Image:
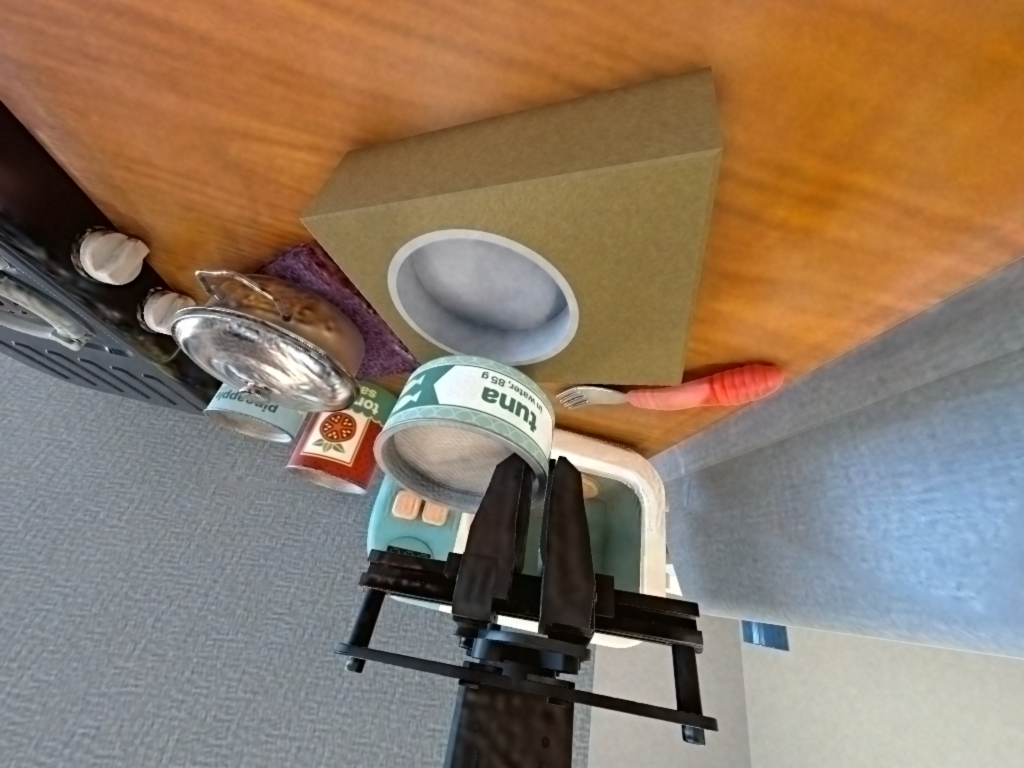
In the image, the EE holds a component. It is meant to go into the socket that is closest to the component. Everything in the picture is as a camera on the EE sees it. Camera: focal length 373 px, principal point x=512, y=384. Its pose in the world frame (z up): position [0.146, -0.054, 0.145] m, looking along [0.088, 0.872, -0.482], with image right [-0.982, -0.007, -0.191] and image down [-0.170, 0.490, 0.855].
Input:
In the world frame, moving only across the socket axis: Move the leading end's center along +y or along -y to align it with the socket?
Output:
-y
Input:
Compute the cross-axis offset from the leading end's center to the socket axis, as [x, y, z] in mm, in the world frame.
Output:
[3.4, -30.6, 0.0]
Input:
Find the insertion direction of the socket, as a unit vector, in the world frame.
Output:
[0.00, 0.00, -1.00]
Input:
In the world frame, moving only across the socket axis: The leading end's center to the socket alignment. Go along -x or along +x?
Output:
+x
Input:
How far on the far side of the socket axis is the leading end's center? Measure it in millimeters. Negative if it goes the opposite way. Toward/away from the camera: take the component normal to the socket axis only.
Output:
+29.2
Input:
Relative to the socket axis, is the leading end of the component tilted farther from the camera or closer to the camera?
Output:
Farther
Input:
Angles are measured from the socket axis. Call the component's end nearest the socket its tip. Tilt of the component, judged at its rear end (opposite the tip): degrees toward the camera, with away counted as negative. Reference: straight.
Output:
13°
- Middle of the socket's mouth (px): x=482, y=312
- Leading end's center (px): x=479, y=410
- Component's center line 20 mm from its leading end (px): x=467, y=449
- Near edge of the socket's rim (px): x=498, y=244
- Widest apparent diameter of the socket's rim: 179 px
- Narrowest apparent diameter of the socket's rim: 115 px
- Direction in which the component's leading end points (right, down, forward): [0.18, -0.72, 0.67]
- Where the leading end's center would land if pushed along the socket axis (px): x=493, y=356
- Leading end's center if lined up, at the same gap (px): x=464, y=371
